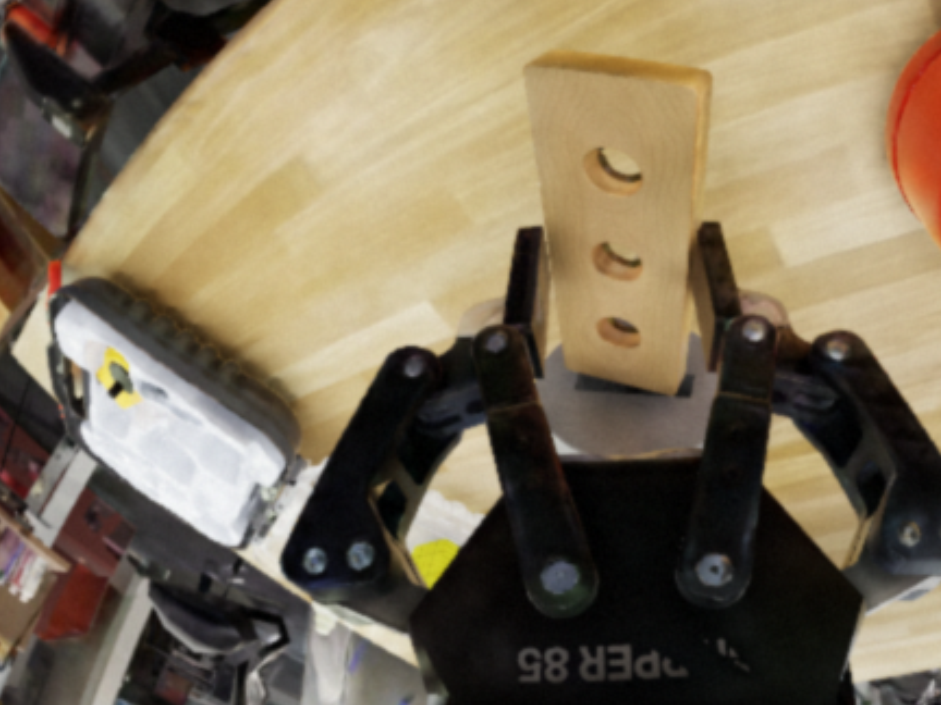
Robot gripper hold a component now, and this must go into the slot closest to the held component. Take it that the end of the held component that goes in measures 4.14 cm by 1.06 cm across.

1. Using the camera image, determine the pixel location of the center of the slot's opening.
(634, 382)
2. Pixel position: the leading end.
(625, 375)
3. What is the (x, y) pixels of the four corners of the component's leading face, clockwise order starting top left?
(577, 351), (683, 377), (676, 399), (567, 372)
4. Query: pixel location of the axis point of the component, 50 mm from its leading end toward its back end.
(624, 272)
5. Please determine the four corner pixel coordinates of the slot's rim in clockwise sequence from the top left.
(579, 367), (694, 374), (693, 398), (574, 390)
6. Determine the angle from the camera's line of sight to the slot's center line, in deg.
44 degrees
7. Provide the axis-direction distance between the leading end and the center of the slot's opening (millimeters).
4.2 mm
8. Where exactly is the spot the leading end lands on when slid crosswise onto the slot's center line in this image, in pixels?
(634, 374)
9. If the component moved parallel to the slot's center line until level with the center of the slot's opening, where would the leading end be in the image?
(626, 383)
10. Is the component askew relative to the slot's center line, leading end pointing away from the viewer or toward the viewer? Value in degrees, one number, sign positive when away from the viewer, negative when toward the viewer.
8
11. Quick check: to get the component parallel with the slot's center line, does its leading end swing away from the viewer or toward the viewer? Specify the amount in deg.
toward, 8 degrees
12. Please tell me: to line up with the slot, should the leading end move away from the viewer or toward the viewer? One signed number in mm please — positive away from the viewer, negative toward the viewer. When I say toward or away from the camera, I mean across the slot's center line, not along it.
0.5
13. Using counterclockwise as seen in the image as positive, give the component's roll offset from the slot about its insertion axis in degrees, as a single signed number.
-11
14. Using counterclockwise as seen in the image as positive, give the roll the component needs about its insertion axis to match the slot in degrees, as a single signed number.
11
